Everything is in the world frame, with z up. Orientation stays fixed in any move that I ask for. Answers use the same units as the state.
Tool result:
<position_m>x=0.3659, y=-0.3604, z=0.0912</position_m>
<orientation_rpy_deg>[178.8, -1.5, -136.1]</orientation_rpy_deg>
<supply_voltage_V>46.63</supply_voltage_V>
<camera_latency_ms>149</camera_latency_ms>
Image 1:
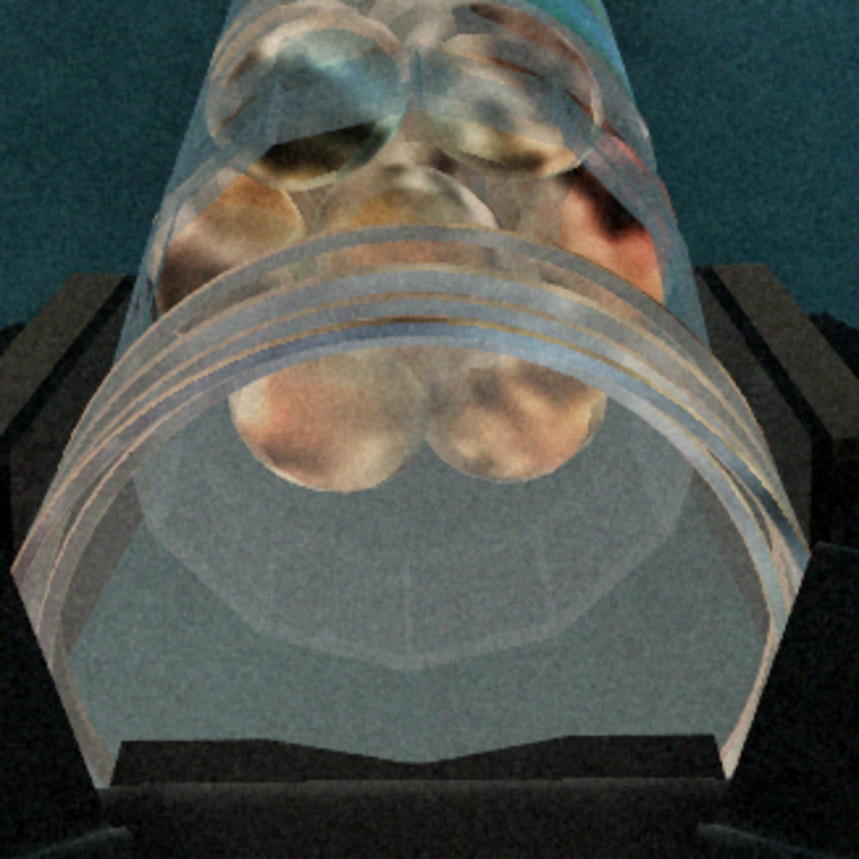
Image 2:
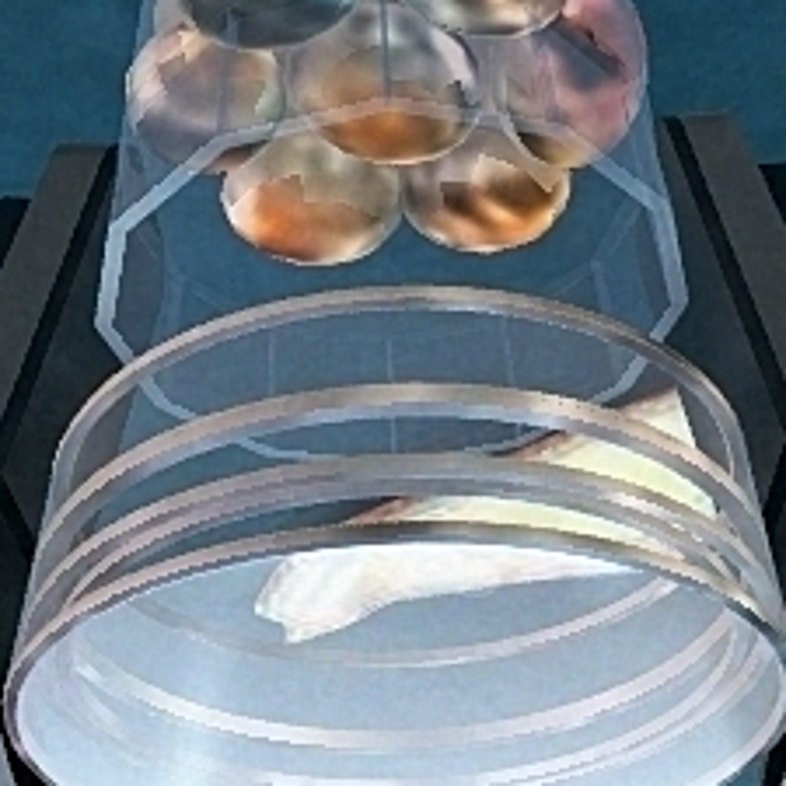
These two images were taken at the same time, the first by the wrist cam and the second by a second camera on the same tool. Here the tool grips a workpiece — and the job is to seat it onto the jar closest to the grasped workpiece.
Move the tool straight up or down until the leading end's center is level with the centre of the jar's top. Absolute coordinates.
x=0.3659, y=-0.3604, z=0.0789
